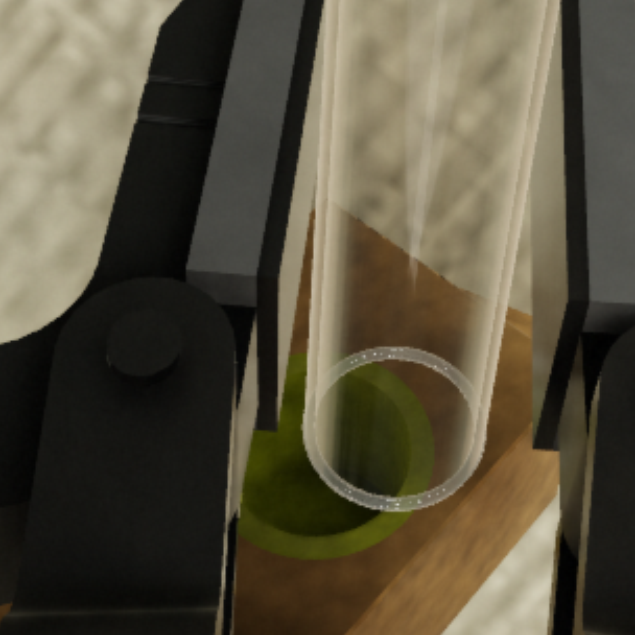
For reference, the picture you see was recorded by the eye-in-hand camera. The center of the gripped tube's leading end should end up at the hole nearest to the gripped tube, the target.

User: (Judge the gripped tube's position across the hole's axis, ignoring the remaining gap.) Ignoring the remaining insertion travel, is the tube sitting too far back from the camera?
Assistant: No.
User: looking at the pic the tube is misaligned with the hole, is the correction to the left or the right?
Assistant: to the left
